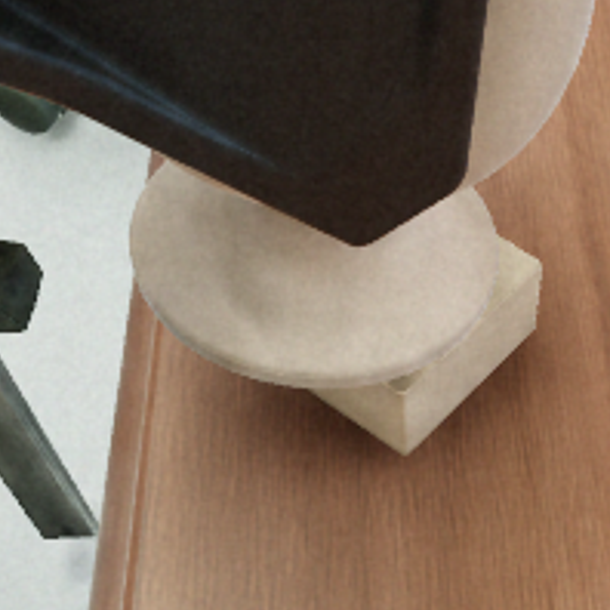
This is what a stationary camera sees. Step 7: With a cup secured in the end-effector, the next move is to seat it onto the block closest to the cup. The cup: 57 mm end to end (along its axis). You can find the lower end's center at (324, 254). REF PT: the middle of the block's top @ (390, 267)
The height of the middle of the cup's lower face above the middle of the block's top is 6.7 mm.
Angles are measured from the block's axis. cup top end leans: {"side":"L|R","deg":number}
{"side":"R","deg":5}

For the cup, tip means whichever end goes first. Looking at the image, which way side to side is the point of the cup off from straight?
Left

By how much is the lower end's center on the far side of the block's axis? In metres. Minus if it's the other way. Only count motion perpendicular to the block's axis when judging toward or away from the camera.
-0.003

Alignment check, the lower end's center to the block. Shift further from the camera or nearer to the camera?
Further

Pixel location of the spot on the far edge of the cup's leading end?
(317, 136)

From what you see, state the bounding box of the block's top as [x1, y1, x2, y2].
[219, 157, 546, 396]

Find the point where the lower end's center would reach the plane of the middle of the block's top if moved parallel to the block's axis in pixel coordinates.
(328, 289)

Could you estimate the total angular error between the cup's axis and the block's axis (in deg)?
5 degrees
